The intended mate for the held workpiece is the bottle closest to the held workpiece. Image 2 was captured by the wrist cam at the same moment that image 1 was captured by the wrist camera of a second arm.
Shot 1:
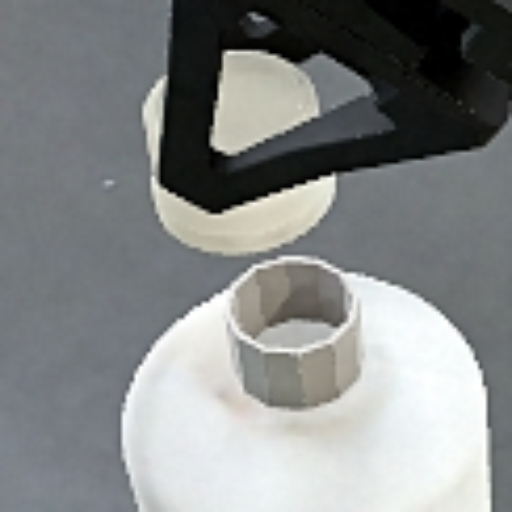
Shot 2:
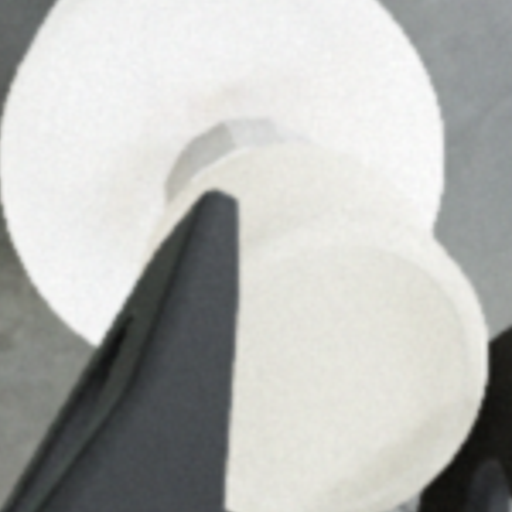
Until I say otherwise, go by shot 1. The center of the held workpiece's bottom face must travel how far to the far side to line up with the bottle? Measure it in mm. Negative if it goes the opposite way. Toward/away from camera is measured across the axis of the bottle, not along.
3.7
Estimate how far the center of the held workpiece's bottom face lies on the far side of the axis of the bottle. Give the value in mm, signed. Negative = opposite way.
-3.7
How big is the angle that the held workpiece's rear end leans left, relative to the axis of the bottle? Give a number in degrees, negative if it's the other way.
0.9
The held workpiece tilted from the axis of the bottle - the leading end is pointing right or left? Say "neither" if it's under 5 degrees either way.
neither
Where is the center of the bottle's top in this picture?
(291, 304)
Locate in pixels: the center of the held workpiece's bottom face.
(246, 193)
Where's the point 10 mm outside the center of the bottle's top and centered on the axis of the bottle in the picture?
(287, 274)
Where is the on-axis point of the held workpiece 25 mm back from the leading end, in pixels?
(231, 104)
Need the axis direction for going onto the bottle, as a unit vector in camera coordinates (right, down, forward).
[-0.02, 0.58, 0.82]
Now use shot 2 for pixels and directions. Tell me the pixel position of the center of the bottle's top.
(262, 236)
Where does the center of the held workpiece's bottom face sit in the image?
(289, 290)
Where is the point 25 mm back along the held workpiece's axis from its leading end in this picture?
(331, 382)
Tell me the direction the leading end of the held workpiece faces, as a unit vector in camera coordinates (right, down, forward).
[-0.25, -0.18, 0.95]
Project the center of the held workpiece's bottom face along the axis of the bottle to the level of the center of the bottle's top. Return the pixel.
(251, 195)
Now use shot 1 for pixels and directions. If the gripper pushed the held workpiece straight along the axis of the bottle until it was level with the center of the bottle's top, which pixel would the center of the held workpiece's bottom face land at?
(264, 318)
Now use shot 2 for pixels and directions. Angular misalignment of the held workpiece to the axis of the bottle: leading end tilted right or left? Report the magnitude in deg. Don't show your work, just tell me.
left, 1.3 degrees
